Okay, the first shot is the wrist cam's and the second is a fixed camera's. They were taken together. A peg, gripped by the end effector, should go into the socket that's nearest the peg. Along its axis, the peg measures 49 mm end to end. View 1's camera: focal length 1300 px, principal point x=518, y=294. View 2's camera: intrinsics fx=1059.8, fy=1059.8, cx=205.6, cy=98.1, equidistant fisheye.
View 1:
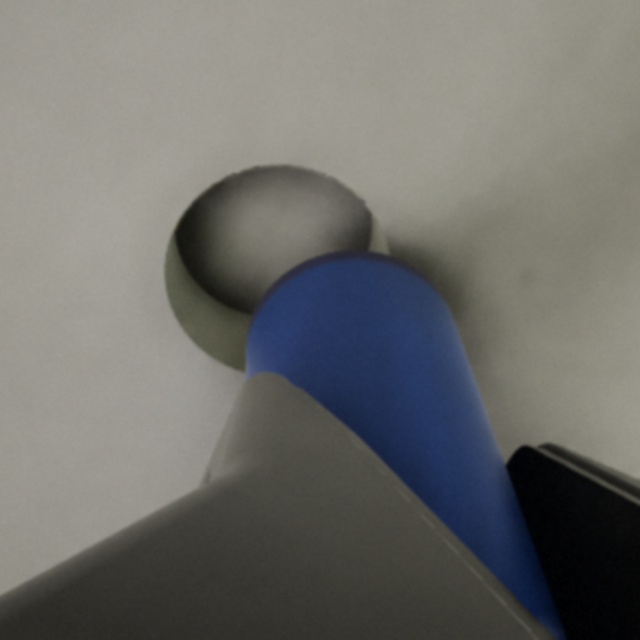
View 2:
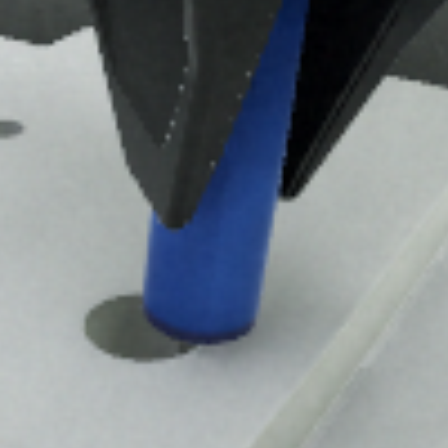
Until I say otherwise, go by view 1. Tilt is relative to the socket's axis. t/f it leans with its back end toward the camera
false

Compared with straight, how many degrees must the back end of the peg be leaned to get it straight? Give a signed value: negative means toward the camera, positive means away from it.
-5°

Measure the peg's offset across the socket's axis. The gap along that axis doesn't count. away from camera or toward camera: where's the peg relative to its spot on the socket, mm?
away from camera, 6.0 mm
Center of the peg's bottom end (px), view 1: x=351, y=344
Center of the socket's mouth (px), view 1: x=279, y=273
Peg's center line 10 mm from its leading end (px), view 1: x=362, y=406
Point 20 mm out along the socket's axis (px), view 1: x=290, y=371
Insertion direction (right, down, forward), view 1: [-0.20, -0.32, 0.93]
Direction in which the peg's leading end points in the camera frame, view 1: [-0.19, -0.40, 0.90]
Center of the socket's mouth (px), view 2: x=145, y=325
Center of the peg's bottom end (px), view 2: x=199, y=311
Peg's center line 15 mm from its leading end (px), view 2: x=211, y=218
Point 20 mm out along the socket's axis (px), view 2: x=148, y=195
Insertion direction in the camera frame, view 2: [-0.05, 0.93, 0.36]
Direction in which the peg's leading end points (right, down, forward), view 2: [-0.10, 0.90, 0.42]
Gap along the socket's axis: 2.0 mm
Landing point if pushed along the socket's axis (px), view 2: x=199, y=323
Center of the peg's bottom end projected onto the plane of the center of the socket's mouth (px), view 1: x=349, y=335

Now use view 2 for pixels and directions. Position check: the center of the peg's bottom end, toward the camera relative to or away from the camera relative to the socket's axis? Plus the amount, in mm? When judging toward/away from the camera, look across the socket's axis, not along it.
Away, 1.0 mm

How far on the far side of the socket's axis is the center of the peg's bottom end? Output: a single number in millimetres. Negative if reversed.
1.0
